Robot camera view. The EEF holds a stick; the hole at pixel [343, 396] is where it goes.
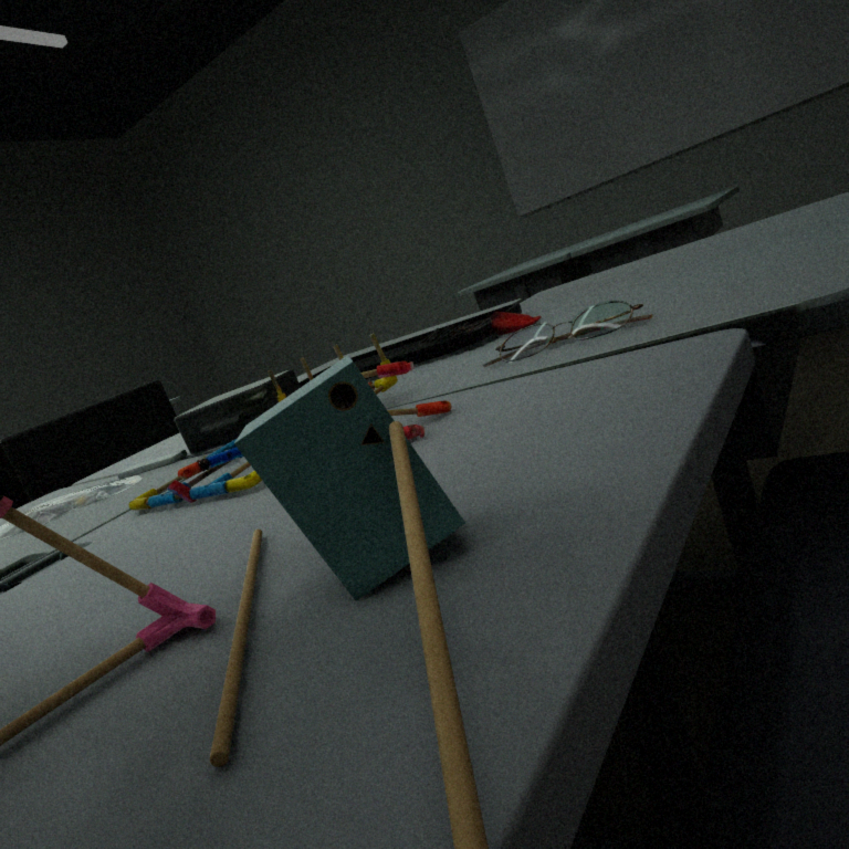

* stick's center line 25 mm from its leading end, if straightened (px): (405, 440)
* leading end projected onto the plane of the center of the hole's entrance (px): (392, 422)
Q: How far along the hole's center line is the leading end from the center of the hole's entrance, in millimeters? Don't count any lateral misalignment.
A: Hard to tell from nearly end-on: about 0 to 14 mm. A look from the side would settle it.
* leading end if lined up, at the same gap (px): (344, 399)
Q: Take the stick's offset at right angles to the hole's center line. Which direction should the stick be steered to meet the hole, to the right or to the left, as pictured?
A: It should be steered to the left.
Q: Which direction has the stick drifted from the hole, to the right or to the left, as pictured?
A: It has drifted to the right.
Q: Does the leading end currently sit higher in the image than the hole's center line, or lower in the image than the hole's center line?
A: lower
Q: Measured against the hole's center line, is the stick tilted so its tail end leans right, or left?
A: left
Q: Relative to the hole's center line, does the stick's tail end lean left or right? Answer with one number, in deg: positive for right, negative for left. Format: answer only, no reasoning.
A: -2
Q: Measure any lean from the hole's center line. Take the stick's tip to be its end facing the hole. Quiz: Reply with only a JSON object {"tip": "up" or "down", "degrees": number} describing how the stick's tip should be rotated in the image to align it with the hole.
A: {"tip": "down", "degrees": 16}
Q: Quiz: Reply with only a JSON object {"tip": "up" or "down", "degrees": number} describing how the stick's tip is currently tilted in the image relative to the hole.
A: {"tip": "up", "degrees": 16}
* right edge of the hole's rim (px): (355, 396)
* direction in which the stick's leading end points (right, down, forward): [-0.12, -0.42, 0.90]
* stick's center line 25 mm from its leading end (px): (402, 463)
